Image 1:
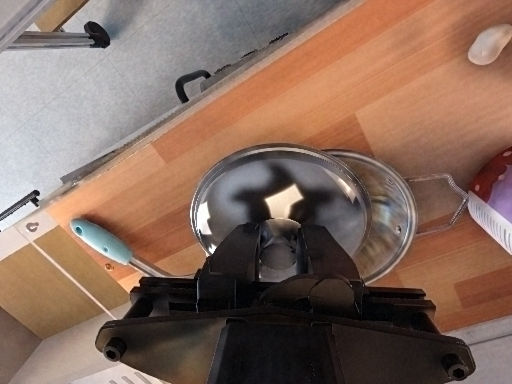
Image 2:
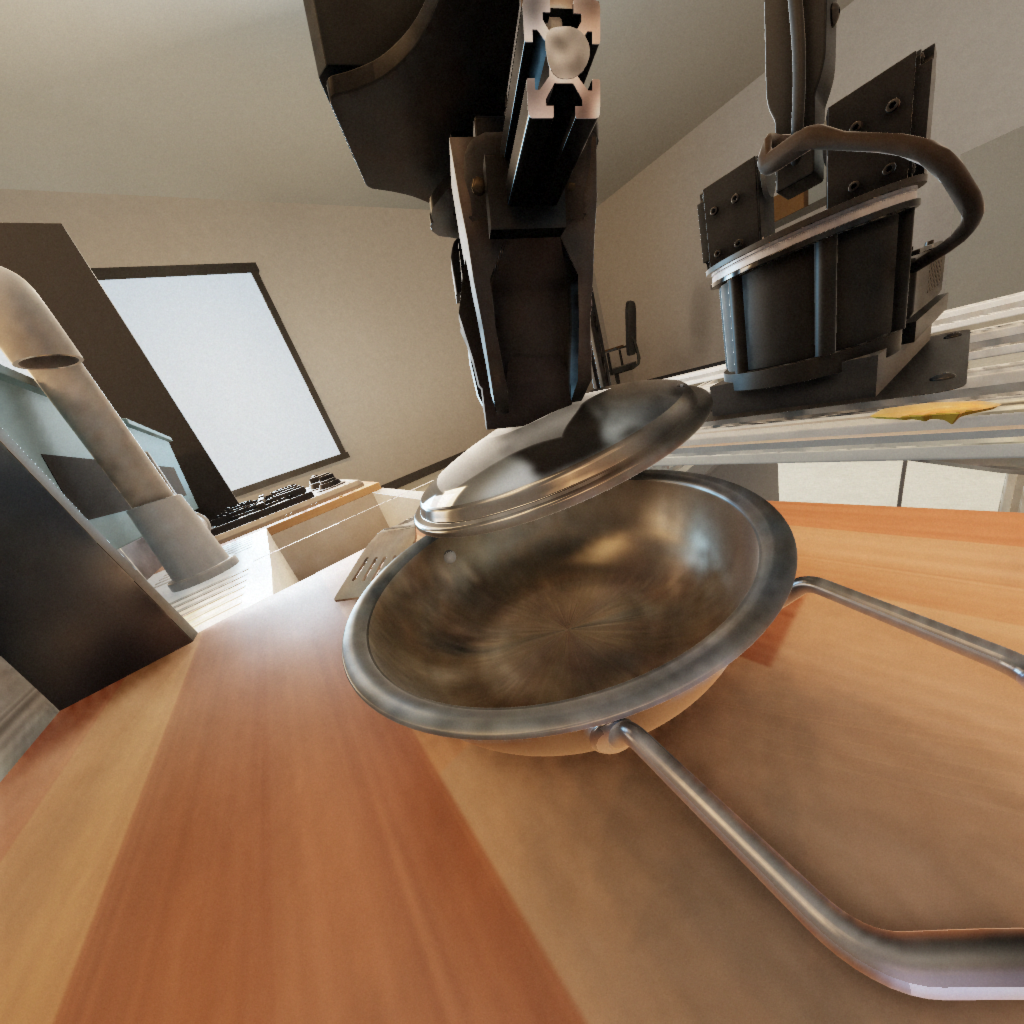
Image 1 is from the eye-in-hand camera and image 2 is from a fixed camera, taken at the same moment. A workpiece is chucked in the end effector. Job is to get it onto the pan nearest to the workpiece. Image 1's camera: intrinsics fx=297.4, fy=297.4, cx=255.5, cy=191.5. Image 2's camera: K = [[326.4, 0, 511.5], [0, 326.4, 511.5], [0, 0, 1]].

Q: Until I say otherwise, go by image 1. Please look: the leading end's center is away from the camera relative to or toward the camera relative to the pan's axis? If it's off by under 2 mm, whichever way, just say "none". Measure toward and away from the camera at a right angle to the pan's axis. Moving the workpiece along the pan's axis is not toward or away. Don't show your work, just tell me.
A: Toward
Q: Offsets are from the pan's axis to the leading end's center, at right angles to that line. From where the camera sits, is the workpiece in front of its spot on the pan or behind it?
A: in front
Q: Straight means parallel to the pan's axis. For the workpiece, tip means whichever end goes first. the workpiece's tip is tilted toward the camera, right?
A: yes
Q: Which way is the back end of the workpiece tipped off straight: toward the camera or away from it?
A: The back end is tipped away from the camera.
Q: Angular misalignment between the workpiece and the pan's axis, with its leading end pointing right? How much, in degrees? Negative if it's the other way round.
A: 0
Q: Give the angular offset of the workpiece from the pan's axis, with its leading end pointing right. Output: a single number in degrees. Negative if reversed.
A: 0
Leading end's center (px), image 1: (278, 223)
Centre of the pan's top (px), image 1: (326, 231)
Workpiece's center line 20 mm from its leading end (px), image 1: (278, 252)
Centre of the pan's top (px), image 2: (539, 539)
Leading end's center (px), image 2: (547, 456)
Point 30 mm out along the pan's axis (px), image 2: (502, 421)
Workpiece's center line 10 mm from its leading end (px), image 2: (535, 426)
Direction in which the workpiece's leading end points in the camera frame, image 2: [0.41, 0.84, 0.34]
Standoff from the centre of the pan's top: 14 mm
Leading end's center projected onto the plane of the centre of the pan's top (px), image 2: (558, 495)
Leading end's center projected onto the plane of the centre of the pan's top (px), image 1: (279, 209)
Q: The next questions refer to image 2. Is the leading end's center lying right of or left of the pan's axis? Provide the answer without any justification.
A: Right
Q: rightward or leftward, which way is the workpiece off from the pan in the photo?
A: rightward
